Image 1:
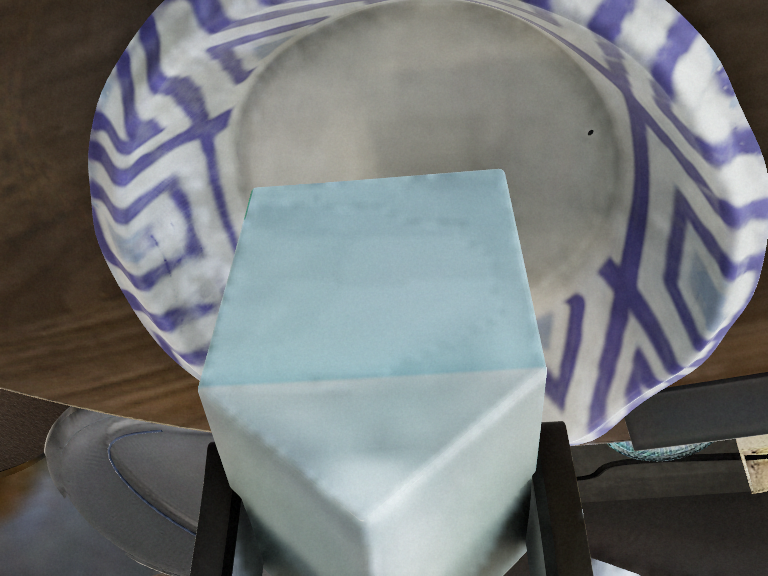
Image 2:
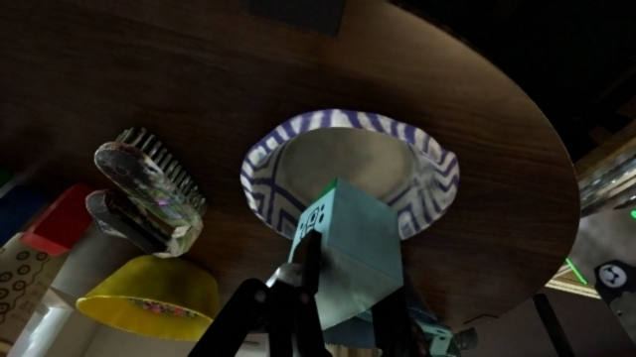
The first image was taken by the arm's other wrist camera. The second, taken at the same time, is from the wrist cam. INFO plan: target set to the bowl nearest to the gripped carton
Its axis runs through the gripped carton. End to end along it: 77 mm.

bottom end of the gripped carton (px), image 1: (387, 274)
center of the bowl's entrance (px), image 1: (409, 278)
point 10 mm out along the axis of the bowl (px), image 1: (405, 307)
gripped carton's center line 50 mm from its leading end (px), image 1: (384, 463)
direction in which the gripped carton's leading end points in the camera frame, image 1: [0.01, -0.65, 0.76]
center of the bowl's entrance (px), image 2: (346, 200)
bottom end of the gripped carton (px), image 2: (346, 212)
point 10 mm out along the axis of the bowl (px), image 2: (346, 211)
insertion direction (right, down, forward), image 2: [0.07, -0.72, 0.69]
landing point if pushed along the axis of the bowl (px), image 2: (346, 206)
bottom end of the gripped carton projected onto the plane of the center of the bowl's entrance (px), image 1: (390, 259)

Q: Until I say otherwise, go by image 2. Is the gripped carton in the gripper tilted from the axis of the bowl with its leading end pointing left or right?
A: right

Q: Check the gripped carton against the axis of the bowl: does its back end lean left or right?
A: left

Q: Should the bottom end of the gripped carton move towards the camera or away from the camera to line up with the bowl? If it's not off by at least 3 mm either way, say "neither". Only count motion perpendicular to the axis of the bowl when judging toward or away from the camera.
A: towards

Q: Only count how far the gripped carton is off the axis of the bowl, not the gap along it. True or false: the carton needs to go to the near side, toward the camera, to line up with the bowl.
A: True

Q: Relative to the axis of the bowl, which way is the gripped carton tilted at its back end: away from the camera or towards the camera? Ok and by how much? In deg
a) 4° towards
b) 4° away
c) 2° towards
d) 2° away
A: a
